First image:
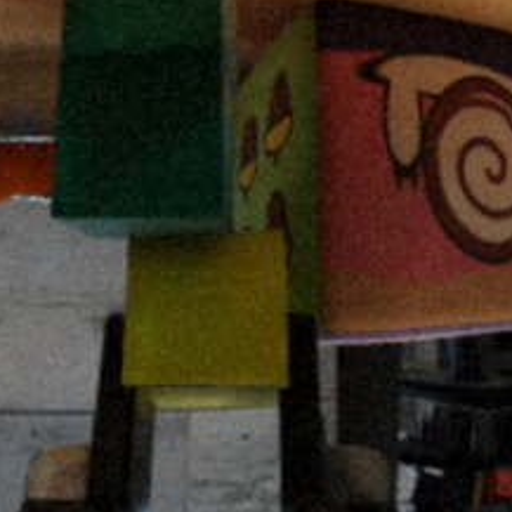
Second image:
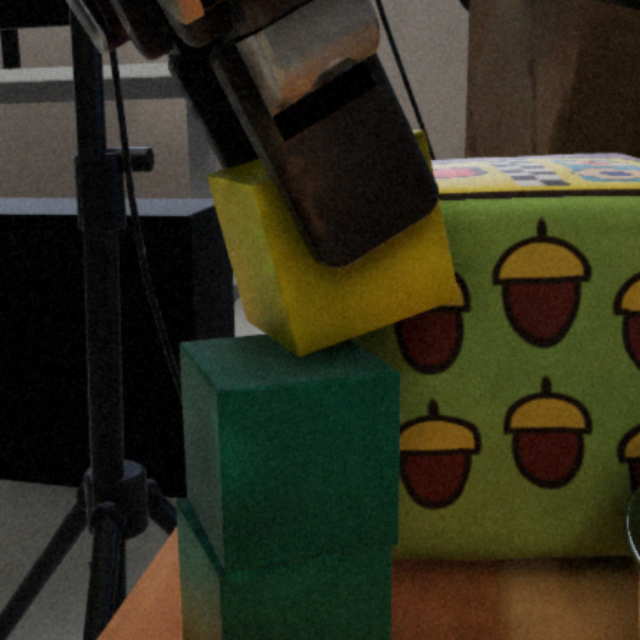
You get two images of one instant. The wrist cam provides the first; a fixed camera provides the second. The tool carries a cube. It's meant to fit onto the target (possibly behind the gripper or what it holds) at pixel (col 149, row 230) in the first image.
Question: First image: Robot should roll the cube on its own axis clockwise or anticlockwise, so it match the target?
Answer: clockwise
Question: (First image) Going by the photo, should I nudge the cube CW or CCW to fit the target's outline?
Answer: Nudge it 2° CW.
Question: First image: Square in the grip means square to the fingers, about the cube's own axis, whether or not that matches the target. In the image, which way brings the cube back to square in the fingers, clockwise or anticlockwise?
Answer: clockwise
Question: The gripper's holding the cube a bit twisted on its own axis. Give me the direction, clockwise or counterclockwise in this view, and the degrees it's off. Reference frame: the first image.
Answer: Counterclockwise, 2°
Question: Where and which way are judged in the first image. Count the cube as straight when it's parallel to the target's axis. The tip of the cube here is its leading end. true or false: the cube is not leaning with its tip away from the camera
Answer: false
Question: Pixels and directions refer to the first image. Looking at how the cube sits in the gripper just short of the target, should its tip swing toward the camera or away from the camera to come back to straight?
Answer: Its tip should swing 13° toward the camera.
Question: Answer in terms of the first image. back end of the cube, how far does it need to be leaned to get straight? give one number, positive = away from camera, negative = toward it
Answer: +13°
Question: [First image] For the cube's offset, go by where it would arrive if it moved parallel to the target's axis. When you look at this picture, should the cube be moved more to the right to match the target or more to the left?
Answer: left
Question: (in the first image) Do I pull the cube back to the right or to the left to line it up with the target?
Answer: left
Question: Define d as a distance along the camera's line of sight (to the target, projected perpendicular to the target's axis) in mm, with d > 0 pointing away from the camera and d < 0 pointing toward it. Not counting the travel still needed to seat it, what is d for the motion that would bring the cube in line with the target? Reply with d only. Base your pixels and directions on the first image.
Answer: -13.8
